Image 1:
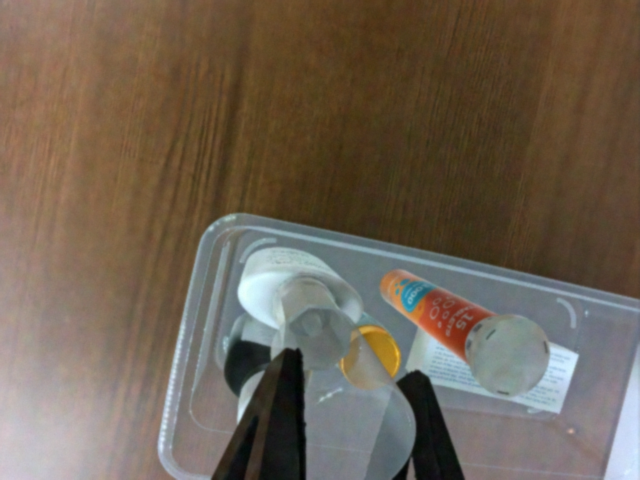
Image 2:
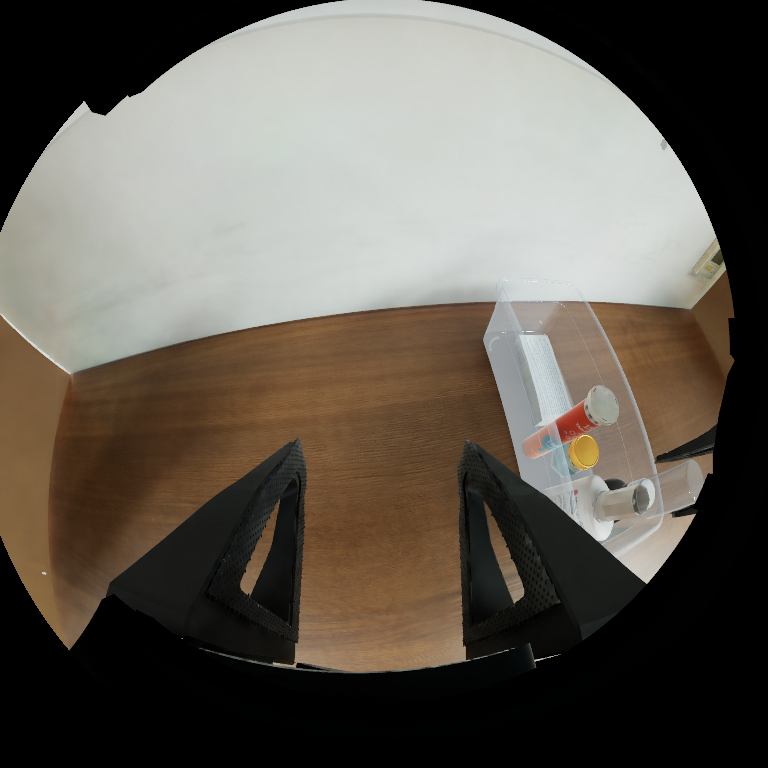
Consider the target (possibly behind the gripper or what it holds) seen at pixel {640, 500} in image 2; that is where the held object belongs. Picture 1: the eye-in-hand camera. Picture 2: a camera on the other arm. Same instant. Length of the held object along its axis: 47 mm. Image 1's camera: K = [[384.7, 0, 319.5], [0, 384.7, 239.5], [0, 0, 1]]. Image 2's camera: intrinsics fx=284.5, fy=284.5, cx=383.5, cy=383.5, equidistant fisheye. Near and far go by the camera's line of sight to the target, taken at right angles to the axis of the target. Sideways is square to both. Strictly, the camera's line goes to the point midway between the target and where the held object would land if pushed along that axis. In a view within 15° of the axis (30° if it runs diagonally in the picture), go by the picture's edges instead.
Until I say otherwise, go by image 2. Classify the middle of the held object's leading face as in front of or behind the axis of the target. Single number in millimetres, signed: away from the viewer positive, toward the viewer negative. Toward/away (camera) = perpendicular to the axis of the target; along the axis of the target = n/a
2.4

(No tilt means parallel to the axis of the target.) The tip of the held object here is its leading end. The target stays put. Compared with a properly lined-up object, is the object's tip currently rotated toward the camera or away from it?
The tip is rotated 3° toward the camera.
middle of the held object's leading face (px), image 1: x=316, y=349
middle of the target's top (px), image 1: x=317, y=337
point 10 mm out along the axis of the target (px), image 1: x=322, y=348
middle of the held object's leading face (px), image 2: x=647, y=498
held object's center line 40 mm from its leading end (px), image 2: x=688, y=482
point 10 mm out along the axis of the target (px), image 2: x=649, y=498
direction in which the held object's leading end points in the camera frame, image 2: [-0.08, 0.51, 0.85]
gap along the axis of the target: 5.7 mm
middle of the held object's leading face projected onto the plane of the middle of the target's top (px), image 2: x=642, y=499
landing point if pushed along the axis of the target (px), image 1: x=314, y=343
